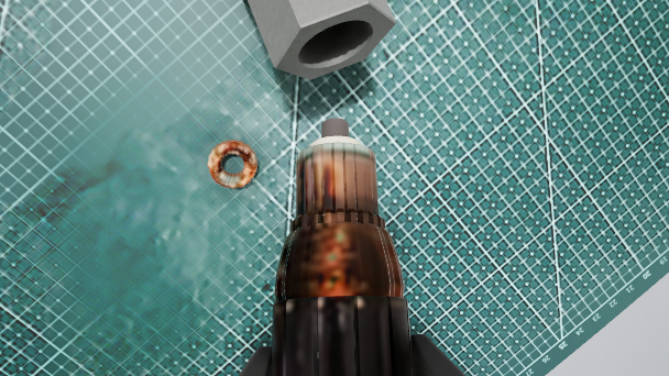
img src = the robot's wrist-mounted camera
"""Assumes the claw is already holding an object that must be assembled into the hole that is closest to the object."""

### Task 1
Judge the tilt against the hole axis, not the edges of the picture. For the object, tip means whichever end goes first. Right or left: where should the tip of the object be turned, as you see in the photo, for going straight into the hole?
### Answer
left

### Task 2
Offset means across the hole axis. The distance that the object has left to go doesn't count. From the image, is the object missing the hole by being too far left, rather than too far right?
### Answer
Yes

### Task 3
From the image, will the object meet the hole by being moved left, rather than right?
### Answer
No

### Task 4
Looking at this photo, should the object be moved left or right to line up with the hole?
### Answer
It should be moved right.

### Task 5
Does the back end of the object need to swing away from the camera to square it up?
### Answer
Yes

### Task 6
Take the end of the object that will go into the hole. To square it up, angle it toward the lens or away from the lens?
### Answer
Toward the lens
